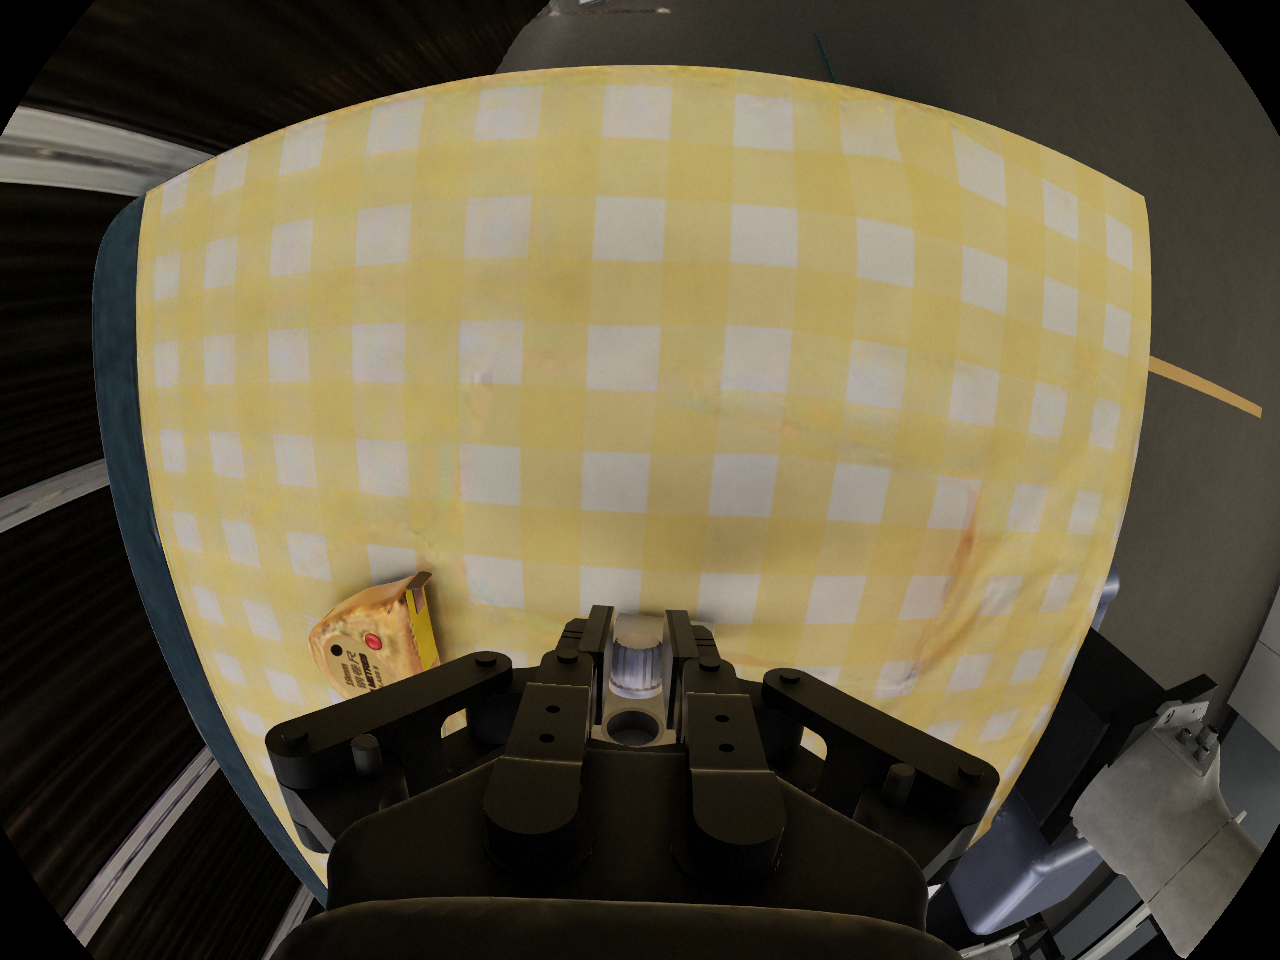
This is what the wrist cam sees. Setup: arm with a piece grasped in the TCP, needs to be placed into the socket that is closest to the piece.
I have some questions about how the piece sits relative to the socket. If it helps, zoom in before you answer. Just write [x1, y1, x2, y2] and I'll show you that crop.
[530, 590, 720, 780]
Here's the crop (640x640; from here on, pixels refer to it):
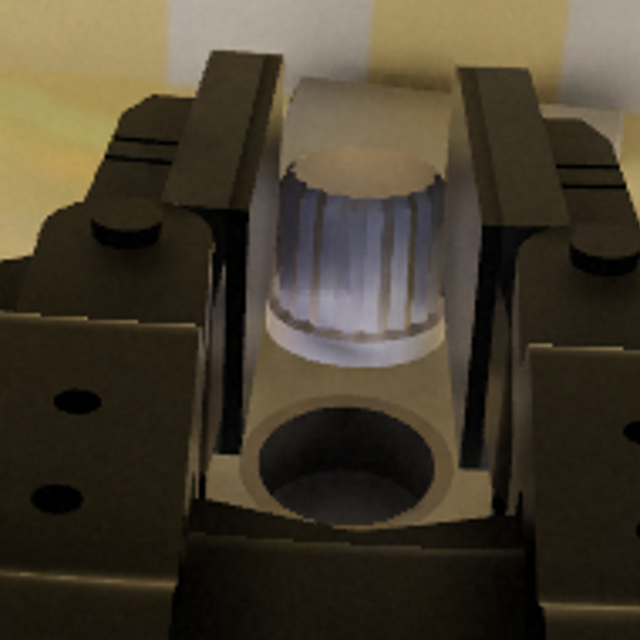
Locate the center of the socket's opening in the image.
x=346, y=464
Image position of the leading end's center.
x=355, y=326
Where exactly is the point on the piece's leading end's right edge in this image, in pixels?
x=444, y=330
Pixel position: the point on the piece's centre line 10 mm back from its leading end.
x=360, y=232
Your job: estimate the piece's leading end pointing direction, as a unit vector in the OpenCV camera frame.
[-0.05, 1.00, 0.05]
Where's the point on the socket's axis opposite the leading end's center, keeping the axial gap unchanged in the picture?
x=352, y=323
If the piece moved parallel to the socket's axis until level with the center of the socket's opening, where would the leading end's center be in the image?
x=349, y=466
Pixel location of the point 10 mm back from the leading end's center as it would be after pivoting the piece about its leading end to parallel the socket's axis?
x=359, y=245
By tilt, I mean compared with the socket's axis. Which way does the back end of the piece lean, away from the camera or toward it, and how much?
Away from the camera, 13 degrees.
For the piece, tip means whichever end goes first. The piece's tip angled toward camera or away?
toward
